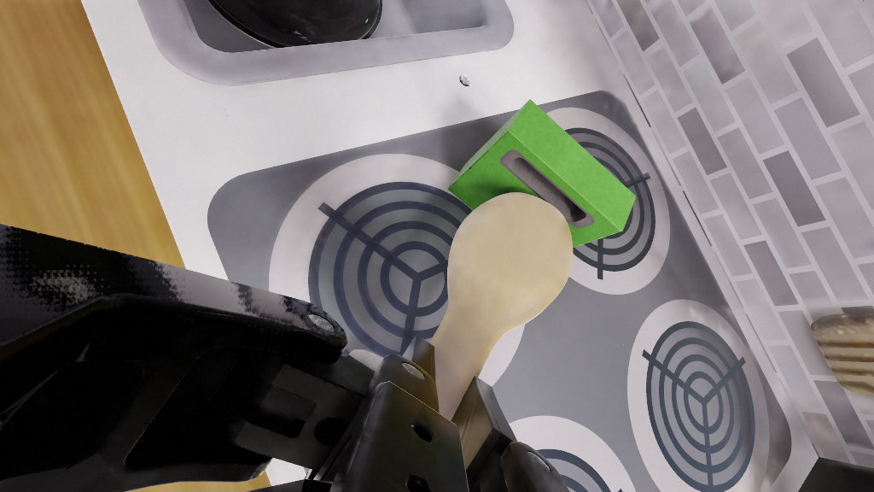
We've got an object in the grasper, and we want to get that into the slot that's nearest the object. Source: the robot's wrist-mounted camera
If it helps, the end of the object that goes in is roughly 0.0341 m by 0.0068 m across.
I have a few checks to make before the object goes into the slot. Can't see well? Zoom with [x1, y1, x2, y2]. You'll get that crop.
[300, 50, 680, 430]
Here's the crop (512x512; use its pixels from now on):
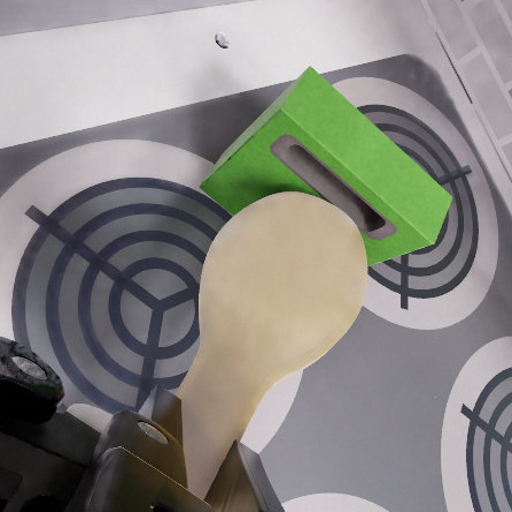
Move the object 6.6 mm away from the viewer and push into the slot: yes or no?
No. That move goes the wrong way. Turn the object 23° clockwise, as seen from its tail end. Shift the object 6.6 mm toward the viewer. Then slide it straight in.
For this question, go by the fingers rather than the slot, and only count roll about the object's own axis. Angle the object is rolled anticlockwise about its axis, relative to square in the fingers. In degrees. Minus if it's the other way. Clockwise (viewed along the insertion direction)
+12
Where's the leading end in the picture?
(323, 203)
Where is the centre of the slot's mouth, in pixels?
(333, 189)
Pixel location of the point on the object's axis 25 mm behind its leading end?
(288, 267)
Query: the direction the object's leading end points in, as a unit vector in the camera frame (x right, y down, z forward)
[0.51, -0.77, 0.40]
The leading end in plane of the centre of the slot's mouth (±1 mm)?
yes
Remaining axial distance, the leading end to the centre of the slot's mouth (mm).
0.6 mm
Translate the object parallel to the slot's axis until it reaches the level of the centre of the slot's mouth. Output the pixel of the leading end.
(324, 201)
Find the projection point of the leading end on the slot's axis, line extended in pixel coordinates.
(332, 191)
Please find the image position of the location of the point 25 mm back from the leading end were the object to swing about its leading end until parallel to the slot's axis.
(288, 266)
